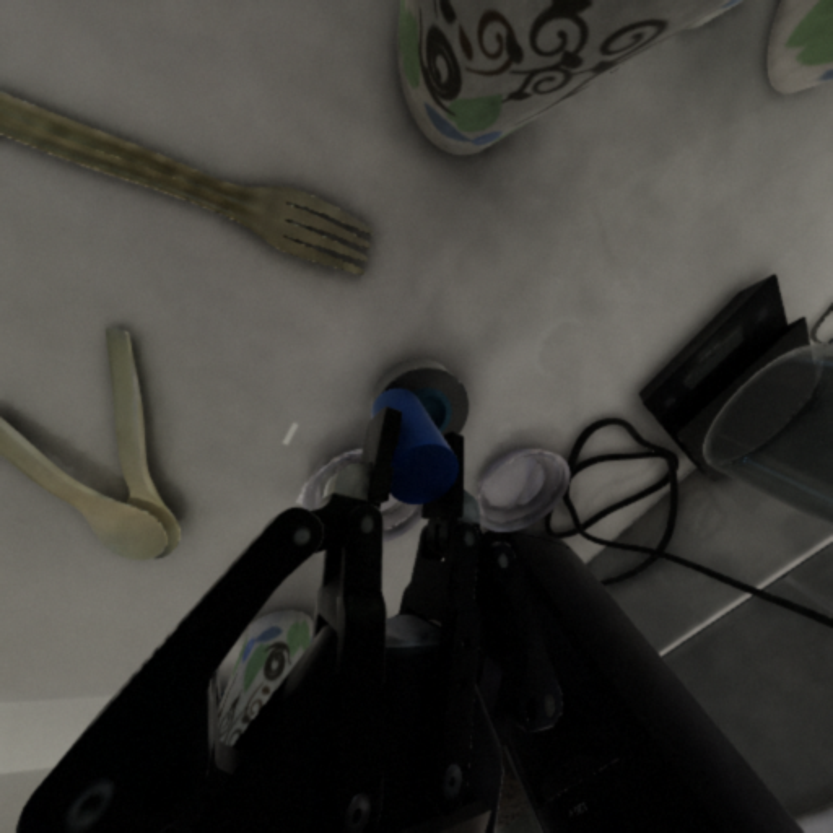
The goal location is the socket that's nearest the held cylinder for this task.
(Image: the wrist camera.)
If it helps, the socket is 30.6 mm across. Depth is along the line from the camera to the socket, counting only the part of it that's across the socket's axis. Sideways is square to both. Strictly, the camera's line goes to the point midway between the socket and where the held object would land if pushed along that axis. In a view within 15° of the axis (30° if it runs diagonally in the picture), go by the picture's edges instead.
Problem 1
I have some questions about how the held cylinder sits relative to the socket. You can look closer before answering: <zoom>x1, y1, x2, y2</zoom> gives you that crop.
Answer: <zoom>300, 330, 470, 500</zoom>
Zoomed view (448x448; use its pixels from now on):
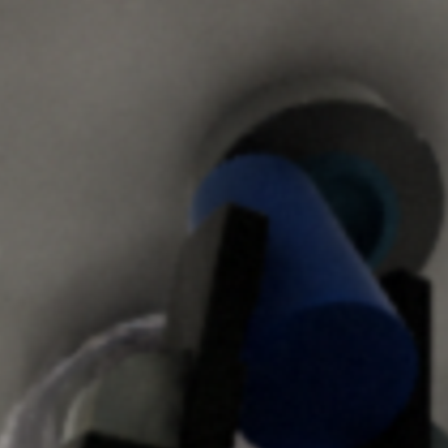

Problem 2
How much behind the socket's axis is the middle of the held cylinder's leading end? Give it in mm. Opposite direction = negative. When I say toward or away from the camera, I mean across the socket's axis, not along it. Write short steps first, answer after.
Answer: Leading end at (254, 215), socket at (325, 227)
Gap along the axis ≈ 4.4 mm
Pushed straight in, it lands at (251, 207)
Its miss has a component of 50.2 px toward the viewer
Scale that way ≈ 3.72 px/mm
Offset = 50.2 / 3.72 = 13.5 mm
So: -13.5

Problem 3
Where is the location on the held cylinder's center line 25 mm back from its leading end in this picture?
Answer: (278, 270)

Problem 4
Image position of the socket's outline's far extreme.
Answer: (346, 274)

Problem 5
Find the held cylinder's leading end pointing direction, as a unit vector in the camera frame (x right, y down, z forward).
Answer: [-0.25, -0.43, 0.87]

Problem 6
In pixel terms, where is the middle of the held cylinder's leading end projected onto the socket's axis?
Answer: (330, 235)
